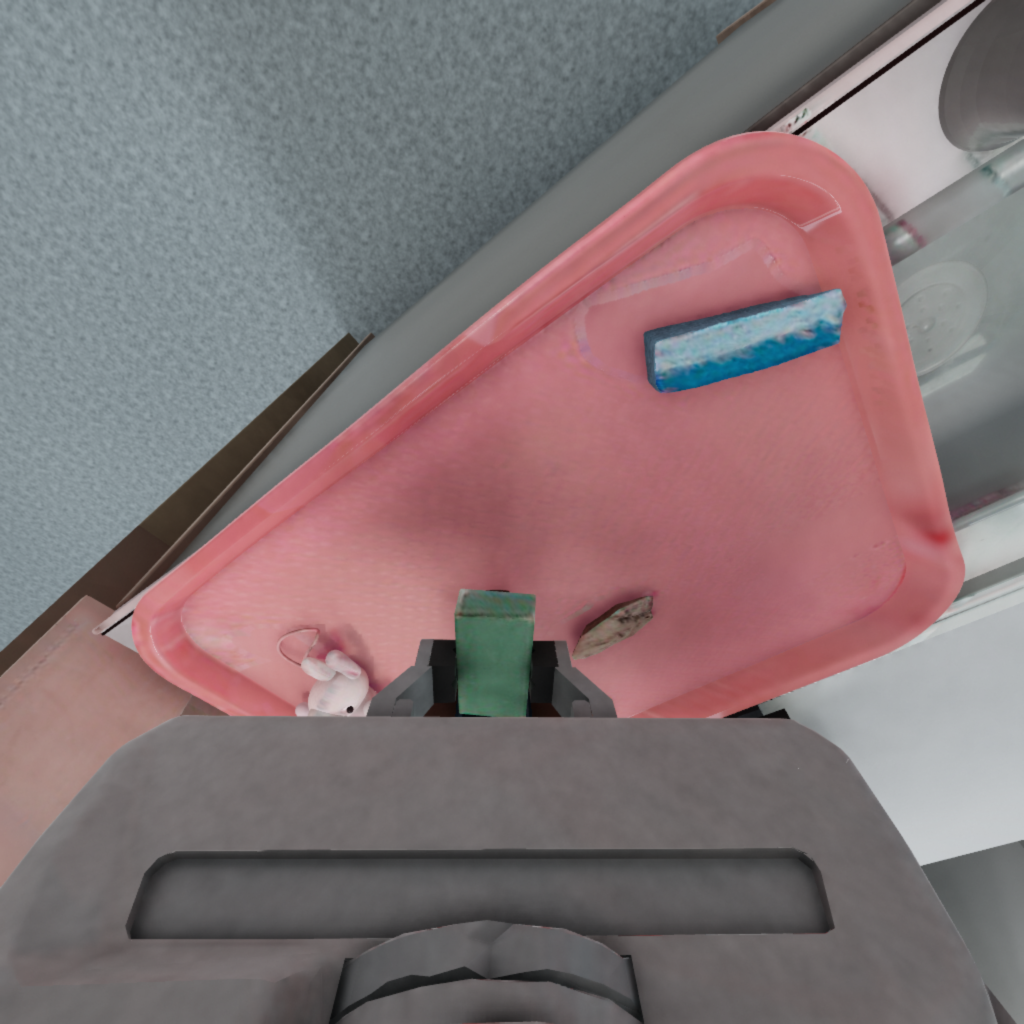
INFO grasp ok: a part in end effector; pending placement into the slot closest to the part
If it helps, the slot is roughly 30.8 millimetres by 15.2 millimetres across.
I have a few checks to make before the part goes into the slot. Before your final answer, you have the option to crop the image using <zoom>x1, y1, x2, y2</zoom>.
<zoom>400, 580, 580, 760</zoom>
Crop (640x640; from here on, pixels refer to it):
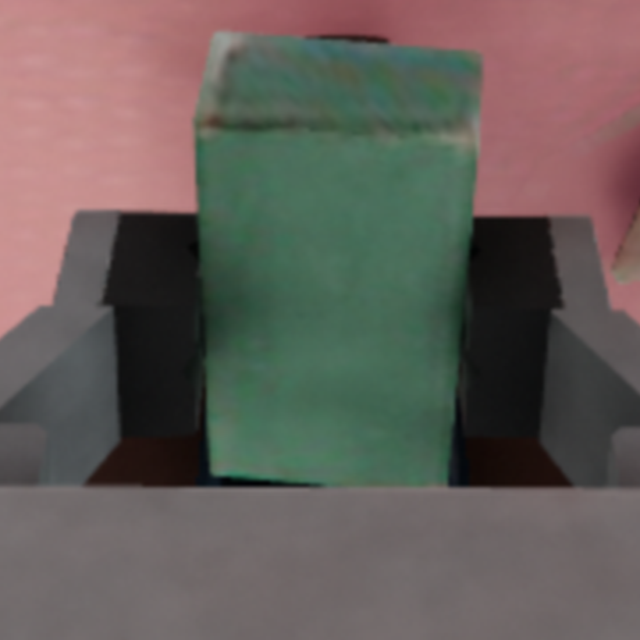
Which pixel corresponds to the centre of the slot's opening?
[333, 452]
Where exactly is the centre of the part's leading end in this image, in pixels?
[333, 438]
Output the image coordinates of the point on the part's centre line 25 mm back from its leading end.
[336, 311]
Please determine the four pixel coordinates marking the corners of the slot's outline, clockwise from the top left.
[215, 398], [454, 399], [459, 509], [205, 508]
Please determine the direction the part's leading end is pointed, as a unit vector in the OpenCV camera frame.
[-0.04, 0.82, 0.57]
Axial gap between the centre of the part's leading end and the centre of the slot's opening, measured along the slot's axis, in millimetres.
3 mm
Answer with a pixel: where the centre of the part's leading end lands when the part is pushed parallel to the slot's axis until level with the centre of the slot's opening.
[333, 453]
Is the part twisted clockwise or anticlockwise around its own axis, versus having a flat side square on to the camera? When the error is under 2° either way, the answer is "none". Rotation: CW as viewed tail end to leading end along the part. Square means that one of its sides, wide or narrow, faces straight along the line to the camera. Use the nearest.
clockwise
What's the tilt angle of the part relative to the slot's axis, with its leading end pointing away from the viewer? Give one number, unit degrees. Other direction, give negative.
+1.1
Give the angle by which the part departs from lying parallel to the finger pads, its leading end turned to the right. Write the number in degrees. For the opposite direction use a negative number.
0.0
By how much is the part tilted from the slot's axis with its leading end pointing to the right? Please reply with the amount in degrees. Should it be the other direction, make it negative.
-0.8
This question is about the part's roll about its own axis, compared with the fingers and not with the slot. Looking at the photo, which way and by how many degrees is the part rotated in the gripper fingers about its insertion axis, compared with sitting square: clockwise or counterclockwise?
clockwise, 5.2°
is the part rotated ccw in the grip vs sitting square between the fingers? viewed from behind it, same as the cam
no
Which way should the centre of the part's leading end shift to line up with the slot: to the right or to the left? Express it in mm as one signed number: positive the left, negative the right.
0
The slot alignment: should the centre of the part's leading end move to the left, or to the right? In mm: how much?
0 mm
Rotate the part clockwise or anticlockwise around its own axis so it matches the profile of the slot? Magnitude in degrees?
anticlockwise, 4.7°
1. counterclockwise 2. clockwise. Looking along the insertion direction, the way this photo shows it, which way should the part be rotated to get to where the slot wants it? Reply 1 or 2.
1
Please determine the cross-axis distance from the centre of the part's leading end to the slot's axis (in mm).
0 mm
